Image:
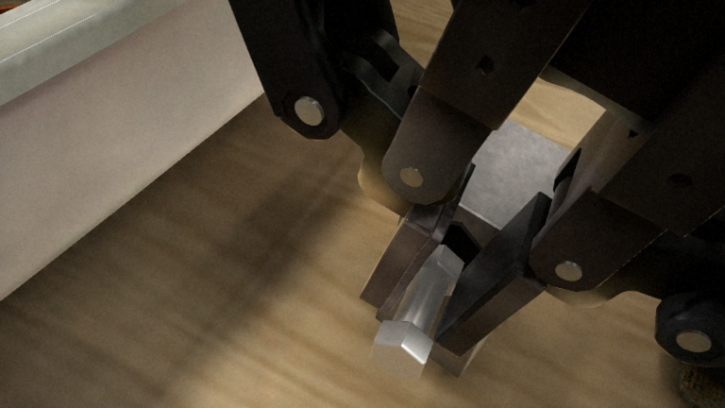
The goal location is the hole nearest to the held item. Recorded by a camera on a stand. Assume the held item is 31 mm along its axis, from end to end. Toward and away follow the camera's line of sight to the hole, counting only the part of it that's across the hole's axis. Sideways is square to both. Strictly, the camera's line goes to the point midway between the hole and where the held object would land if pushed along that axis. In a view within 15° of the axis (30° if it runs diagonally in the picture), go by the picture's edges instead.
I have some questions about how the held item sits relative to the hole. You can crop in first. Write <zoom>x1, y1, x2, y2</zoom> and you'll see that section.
<zoom>290, 150, 490, 350</zoom>
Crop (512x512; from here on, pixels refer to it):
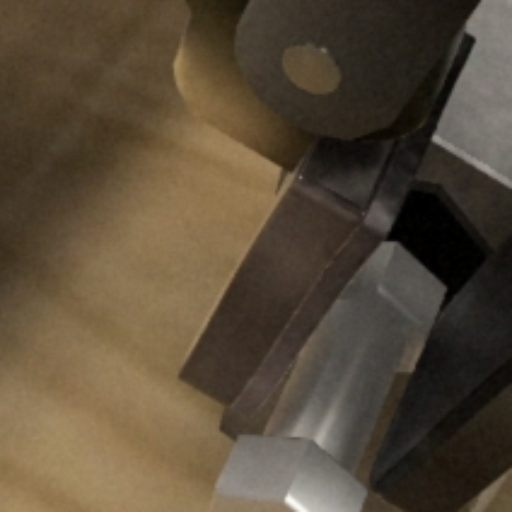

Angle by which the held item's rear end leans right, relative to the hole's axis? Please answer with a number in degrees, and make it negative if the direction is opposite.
12.8

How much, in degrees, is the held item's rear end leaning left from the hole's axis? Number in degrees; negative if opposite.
-12.8

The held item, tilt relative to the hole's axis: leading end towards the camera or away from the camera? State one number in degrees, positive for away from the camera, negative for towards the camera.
6.5

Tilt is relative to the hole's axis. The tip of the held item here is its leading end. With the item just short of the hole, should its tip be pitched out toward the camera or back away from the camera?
Out toward the camera

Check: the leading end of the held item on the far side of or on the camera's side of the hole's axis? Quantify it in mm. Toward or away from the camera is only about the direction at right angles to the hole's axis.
Far side, 2.6 mm

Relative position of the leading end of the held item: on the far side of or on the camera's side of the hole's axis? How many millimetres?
Far side, 2.6 mm

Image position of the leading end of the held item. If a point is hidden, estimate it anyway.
x=383, y=282

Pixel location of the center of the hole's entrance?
x=417, y=245

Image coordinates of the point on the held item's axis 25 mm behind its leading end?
x=296, y=482

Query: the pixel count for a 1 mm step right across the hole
10.4

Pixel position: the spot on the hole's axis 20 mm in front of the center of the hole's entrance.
x=302, y=378

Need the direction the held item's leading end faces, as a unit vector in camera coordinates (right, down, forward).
[0.39, -0.63, 0.67]

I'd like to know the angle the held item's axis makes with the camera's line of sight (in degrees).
49.0°

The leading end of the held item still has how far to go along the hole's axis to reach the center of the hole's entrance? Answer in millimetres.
4.2 mm

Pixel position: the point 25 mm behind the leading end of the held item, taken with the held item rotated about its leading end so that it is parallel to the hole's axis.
x=232, y=456

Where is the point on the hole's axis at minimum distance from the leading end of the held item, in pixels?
x=394, y=271

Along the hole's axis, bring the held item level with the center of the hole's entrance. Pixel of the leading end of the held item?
x=405, y=256
